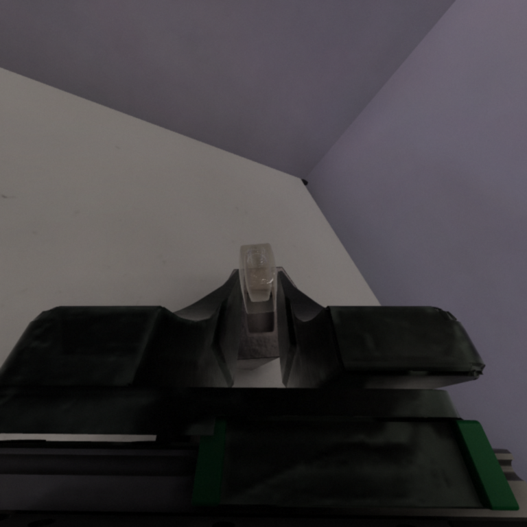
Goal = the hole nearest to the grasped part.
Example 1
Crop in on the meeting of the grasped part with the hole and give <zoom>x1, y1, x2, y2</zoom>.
<zoom>200, 210, 360, 370</zoom>
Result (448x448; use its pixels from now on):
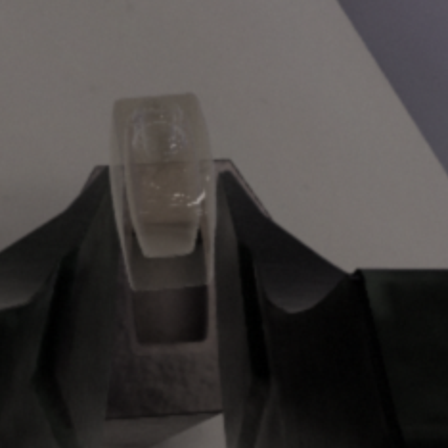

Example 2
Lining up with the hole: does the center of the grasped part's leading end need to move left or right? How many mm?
0.8 mm right

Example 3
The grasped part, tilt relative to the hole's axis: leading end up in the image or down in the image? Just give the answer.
down

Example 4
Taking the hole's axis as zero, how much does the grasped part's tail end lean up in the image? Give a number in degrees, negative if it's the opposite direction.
+15.4

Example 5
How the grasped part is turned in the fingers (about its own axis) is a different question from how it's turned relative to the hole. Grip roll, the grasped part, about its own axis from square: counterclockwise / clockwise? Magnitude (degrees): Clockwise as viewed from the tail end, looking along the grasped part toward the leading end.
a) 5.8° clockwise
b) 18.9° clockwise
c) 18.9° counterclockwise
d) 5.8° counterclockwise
d

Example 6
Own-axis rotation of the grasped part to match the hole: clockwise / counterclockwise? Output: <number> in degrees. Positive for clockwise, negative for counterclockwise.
+2.0

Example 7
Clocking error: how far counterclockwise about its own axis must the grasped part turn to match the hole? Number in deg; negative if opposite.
-2.0

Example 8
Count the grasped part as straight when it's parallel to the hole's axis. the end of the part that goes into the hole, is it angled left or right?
right

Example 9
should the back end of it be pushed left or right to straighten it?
right

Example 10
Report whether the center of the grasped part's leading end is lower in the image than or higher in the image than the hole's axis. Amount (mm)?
10.5 mm higher

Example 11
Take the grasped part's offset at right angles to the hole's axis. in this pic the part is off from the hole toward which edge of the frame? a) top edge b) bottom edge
a
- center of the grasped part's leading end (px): [165, 226]
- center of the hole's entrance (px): [169, 281]
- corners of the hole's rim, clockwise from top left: [128, 224], [203, 220], [211, 340], [133, 345]
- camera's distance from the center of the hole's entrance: 18.2 cm

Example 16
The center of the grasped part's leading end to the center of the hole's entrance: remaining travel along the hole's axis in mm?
Can't tell exactly from nearly end-on: about 12 to 31 mm. A look from the side would settle it.
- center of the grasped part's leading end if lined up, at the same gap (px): [168, 269]
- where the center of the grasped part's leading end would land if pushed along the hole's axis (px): [166, 244]
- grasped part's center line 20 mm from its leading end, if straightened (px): [165, 208]
